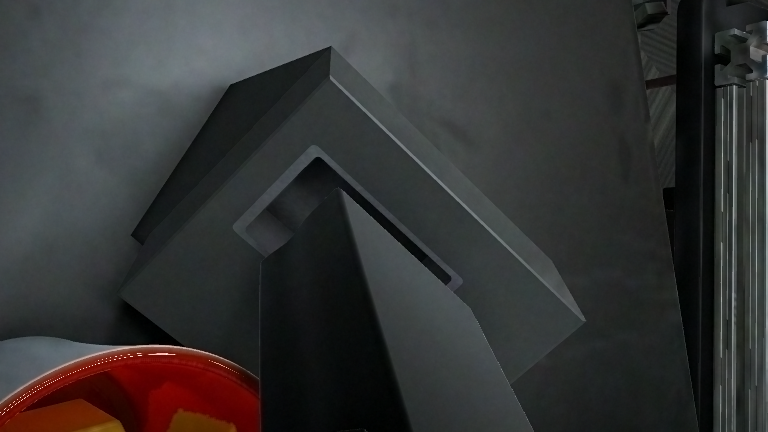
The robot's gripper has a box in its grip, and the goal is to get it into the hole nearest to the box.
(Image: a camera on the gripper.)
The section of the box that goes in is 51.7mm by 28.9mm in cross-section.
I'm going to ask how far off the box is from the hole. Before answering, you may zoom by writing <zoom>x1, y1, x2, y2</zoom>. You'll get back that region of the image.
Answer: <zoom>170, 40, 560, 430</zoom>
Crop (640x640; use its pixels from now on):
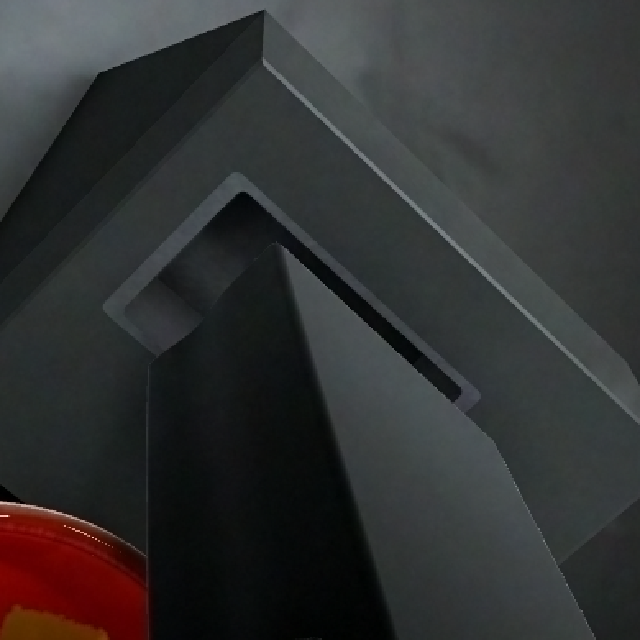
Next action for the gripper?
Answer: Swing the box's tail end 5 degrees to the left, pivoting on its leading end. Move the box 4.5 mm to the left and 2.8 mm toward the viewer. Then push it straight in.
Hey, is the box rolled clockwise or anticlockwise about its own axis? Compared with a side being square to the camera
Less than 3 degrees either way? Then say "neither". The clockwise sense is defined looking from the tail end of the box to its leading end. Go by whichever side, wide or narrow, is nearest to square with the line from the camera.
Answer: anticlockwise
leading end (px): [325, 404]
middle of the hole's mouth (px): [295, 352]
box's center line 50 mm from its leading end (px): [373, 578]
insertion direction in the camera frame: [-0.05, -0.37, 0.93]
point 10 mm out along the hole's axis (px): [296, 378]
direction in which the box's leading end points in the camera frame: [-0.14, -0.35, 0.93]
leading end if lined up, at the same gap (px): [296, 389]
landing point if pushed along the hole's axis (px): [322, 366]
